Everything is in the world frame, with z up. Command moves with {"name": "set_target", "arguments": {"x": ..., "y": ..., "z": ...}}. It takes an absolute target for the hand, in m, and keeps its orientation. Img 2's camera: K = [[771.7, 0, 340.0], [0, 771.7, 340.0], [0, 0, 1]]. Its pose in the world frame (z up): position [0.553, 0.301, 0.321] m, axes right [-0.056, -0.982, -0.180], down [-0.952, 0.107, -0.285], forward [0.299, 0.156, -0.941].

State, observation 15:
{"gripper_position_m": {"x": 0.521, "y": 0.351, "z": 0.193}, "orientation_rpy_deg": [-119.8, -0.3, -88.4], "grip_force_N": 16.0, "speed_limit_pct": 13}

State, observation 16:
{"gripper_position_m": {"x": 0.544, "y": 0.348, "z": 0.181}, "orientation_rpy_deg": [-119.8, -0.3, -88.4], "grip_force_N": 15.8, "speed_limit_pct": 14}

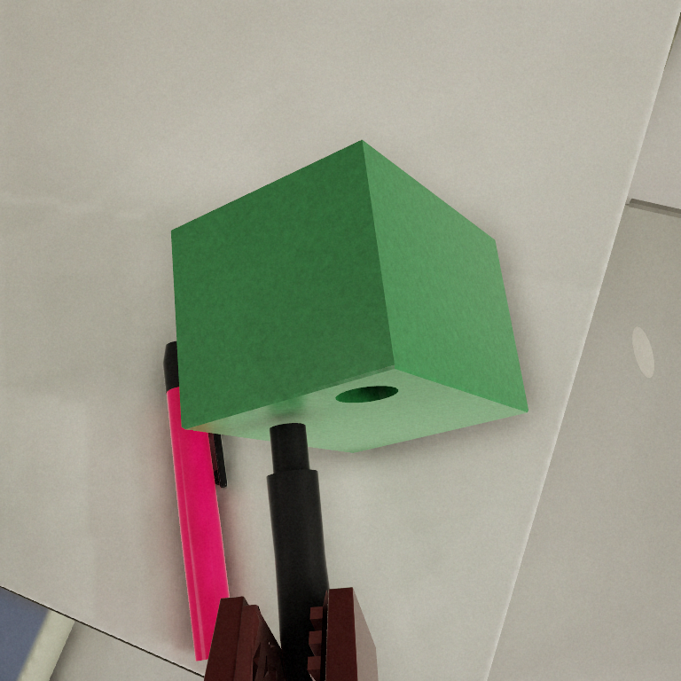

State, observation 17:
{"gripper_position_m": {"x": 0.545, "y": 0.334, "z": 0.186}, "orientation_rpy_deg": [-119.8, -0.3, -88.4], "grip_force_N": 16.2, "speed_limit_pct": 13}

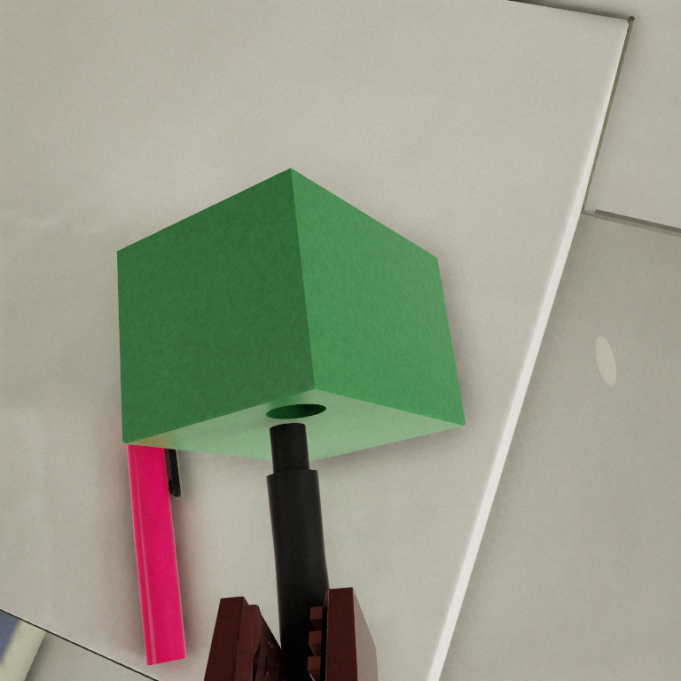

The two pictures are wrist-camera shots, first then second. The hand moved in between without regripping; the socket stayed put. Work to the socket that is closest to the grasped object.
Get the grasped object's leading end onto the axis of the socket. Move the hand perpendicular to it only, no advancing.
{"name": "set_target", "arguments": {"x": 0.545, "y": 0.331, "z": 0.189}}

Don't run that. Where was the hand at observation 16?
{"x": 0.544, "y": 0.348, "z": 0.181}

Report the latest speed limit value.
13%
